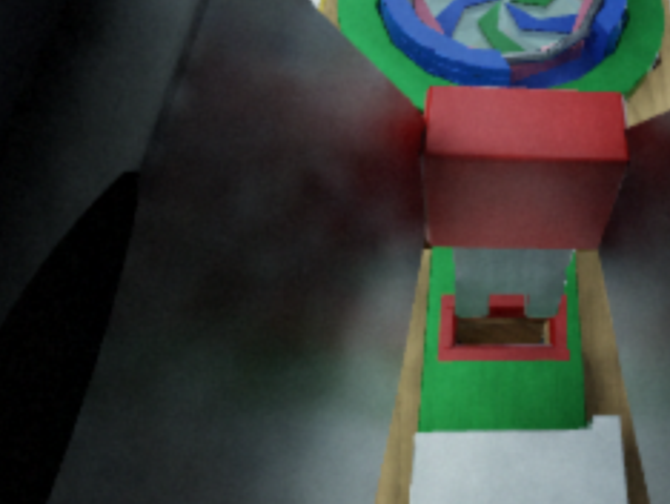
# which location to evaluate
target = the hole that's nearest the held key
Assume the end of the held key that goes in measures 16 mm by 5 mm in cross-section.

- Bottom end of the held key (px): (505, 310)
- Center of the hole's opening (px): (503, 326)
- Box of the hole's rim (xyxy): [454, 308, 552, 345]
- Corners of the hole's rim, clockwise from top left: (455, 308), (551, 308), (552, 344), (454, 345)
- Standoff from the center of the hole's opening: 14 mm
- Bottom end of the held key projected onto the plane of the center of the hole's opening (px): (501, 339)
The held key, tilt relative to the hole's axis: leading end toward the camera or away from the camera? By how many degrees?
0 deg
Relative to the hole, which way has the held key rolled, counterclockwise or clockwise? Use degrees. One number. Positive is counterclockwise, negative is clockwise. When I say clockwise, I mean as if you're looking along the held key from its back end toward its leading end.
-1
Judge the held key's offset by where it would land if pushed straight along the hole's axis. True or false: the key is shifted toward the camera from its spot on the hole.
True
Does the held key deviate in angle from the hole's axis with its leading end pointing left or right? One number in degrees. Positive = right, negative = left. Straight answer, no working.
+1
